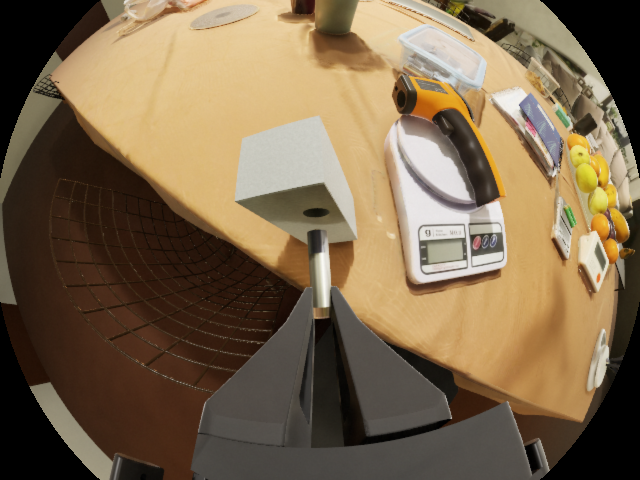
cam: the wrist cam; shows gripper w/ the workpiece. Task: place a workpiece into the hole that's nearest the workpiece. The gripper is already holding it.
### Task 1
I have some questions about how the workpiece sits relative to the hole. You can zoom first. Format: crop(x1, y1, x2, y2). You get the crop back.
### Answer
crop(260, 160, 390, 290)
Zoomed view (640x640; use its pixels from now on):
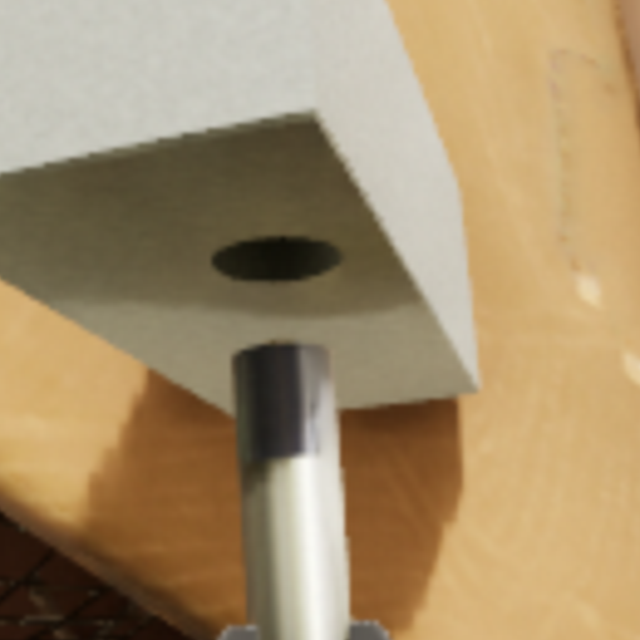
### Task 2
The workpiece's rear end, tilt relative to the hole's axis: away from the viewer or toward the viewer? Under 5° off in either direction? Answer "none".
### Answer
none
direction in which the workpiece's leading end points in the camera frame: [-0.06, -0.98, 0.20]
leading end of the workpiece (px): x=280, y=342
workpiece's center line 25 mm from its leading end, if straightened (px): x=293, y=585
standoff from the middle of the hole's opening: 10 mm
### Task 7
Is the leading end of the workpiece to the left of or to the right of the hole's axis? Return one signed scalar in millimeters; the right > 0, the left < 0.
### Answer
0
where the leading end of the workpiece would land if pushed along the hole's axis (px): x=276, y=251
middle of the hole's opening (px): x=276, y=260
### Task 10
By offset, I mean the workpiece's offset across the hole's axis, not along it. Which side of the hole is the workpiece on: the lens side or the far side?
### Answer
the lens side
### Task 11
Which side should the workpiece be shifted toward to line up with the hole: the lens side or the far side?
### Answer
the far side
